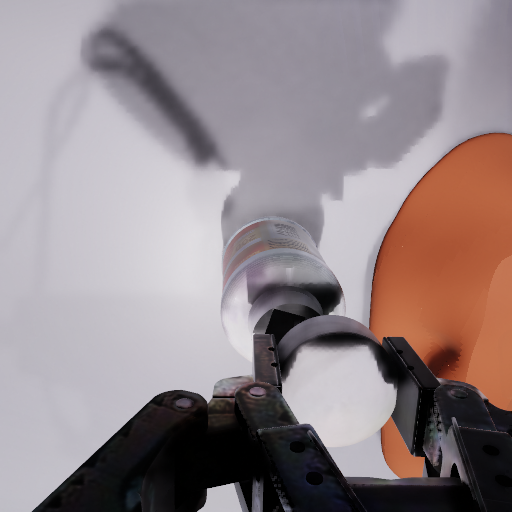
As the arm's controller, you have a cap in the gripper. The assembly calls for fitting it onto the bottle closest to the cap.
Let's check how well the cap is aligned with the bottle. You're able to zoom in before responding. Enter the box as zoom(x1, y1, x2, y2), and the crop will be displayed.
zoom(210, 190, 440, 420)
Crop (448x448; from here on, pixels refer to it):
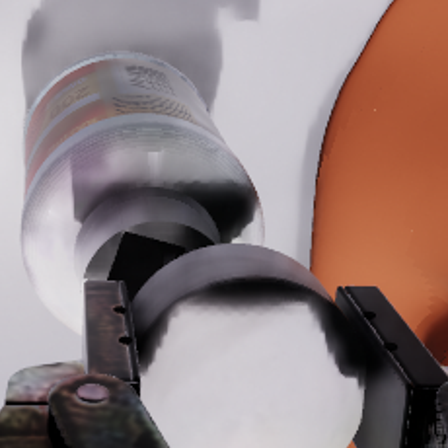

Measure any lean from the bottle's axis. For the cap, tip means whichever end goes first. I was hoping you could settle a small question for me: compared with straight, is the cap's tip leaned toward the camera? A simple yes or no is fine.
No

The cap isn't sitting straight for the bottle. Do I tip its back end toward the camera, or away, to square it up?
Away

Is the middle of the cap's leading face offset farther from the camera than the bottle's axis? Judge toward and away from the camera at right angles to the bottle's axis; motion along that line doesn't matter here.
no

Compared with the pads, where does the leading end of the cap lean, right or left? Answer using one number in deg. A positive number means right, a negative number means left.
-0.8

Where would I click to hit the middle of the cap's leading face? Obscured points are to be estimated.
(230, 350)

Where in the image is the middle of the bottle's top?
(156, 290)

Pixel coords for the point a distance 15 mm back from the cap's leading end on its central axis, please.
(247, 392)

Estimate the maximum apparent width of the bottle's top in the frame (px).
150 px

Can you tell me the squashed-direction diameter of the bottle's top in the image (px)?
132 px

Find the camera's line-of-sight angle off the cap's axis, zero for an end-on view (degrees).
27.6°

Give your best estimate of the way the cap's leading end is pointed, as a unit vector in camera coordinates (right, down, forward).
[-0.04, -0.22, 0.98]

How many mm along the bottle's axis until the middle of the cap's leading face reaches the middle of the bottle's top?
30 mm

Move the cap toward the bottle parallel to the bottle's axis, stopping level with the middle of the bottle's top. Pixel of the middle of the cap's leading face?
(201, 272)

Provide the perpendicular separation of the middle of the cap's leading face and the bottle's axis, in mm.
10 mm
